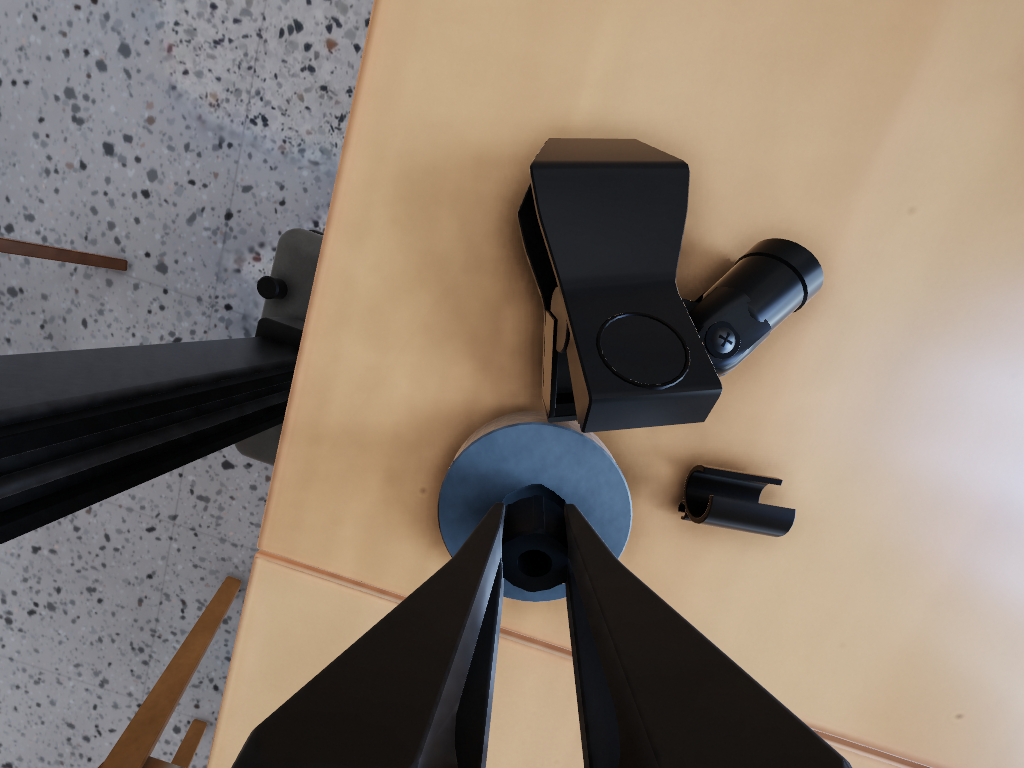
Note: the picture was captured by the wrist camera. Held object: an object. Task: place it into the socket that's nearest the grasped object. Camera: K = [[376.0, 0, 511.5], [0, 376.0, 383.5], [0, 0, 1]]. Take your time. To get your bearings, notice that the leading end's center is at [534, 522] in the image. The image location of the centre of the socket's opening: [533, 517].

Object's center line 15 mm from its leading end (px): [534, 561]
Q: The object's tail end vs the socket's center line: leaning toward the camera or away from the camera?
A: Away
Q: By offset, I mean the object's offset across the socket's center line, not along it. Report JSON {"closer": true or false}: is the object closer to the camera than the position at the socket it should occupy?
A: {"closer": true}
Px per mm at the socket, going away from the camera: 2.9
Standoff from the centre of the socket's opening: 6.7 mm
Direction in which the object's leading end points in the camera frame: [0.05, -0.34, 0.94]
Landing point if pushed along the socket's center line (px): [534, 511]
